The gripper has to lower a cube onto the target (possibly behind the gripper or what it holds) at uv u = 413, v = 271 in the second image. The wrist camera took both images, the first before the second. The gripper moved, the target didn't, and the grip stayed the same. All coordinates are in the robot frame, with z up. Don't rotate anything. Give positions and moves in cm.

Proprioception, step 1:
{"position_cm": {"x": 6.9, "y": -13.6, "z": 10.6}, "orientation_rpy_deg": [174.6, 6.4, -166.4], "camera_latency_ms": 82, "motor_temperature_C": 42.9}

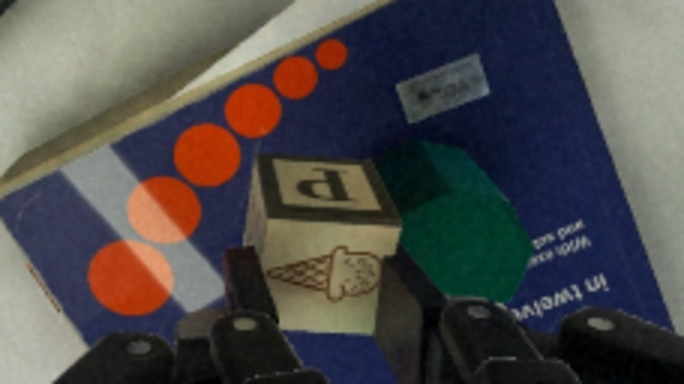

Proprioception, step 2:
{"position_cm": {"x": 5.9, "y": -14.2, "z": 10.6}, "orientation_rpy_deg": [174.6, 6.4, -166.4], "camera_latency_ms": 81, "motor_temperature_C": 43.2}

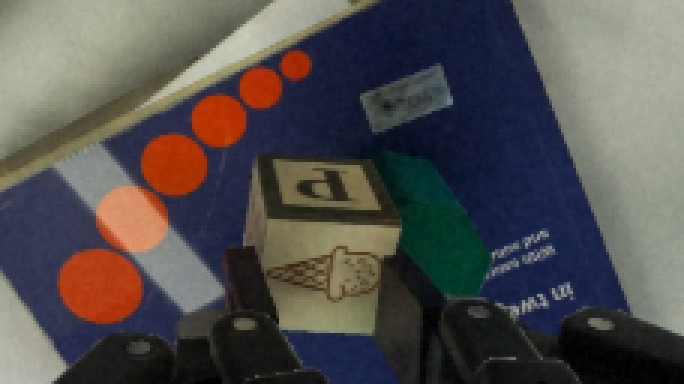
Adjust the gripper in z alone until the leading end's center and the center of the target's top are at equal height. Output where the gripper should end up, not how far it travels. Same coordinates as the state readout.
{"x": 5.9, "y": -14.2, "z": 10.3}
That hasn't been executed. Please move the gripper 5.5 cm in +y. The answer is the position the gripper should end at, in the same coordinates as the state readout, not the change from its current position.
{"x": 5.9, "y": -8.7, "z": 10.6}
